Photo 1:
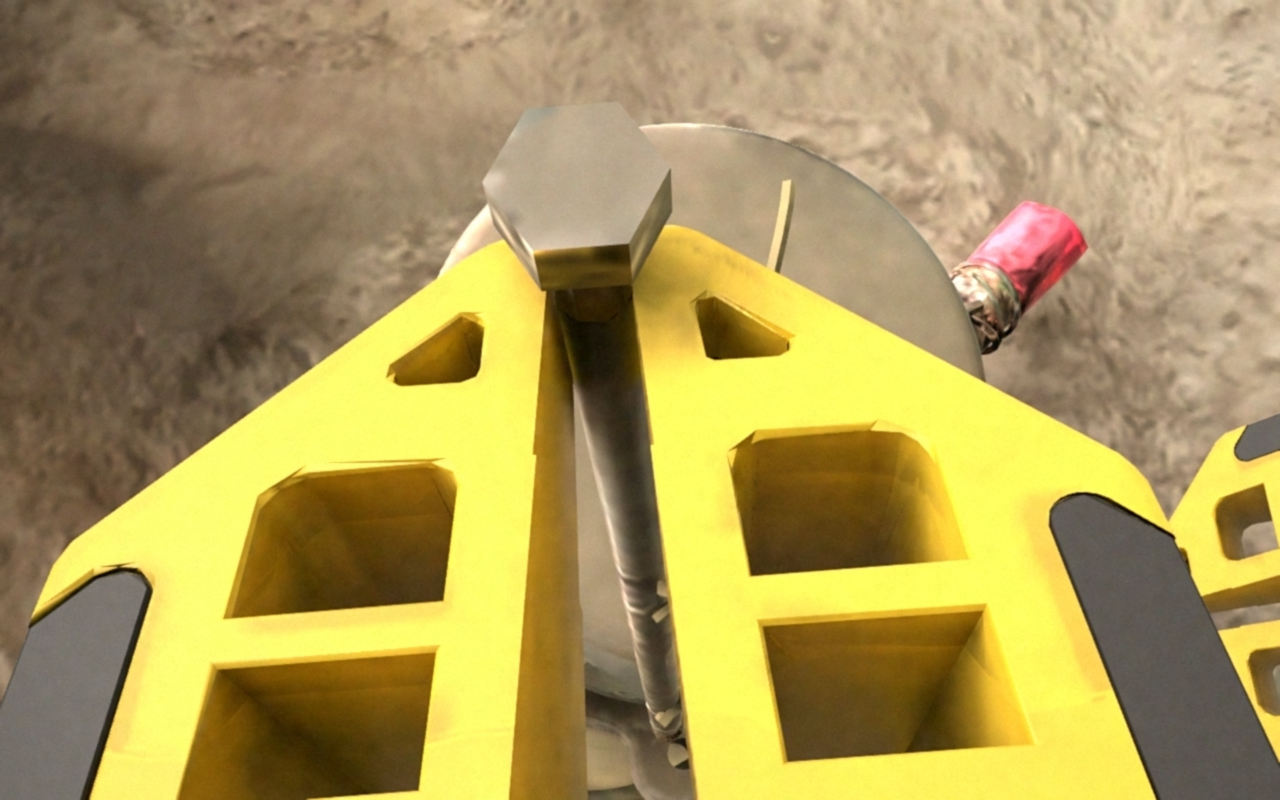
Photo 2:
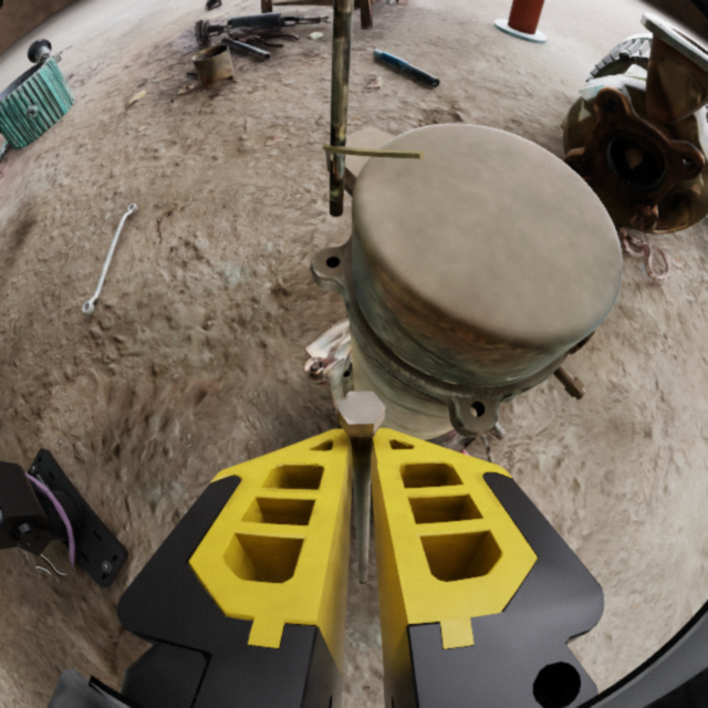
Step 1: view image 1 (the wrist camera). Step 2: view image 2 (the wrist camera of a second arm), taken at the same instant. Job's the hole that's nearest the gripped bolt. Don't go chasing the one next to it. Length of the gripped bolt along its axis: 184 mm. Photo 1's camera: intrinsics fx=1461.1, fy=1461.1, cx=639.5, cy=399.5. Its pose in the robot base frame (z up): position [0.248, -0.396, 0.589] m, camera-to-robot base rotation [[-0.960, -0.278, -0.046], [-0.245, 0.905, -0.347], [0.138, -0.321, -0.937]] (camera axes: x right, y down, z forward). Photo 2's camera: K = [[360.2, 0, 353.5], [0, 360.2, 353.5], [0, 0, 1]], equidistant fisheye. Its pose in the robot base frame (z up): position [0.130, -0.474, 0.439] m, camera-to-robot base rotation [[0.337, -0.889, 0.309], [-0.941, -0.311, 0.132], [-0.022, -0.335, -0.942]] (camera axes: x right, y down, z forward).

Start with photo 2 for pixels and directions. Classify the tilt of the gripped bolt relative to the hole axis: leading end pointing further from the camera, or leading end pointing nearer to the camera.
Nearer
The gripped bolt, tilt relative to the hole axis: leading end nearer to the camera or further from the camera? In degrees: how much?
10° nearer
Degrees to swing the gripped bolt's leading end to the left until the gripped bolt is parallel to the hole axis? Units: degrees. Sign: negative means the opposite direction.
-5
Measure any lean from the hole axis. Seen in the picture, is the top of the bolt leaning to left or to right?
right
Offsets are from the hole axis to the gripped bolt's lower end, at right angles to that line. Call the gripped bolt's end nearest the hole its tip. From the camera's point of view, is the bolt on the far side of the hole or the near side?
The far side
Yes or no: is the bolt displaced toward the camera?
No
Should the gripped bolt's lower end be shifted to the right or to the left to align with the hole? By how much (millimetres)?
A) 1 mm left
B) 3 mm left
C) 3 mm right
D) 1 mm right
B
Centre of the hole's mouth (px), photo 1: (682,753)
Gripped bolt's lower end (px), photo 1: (667,727)
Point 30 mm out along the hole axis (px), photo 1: (712,737)
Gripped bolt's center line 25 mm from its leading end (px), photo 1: (663,700)
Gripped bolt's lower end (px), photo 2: (336,213)
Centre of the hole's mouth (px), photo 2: (332,262)
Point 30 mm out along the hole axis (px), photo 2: (327,216)
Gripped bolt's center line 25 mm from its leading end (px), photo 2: (337,157)
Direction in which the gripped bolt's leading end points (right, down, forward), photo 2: [-0.05, 0.50, 0.87]
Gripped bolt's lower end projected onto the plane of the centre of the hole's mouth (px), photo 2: (339,250)
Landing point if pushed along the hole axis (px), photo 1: (647,741)
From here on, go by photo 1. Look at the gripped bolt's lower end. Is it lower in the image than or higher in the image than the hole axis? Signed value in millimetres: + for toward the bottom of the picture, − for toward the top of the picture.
-2
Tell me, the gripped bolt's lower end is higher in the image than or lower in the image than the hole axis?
Higher
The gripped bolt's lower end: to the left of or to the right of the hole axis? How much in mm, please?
7 mm left
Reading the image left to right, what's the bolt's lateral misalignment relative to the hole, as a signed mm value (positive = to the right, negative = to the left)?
-7 mm
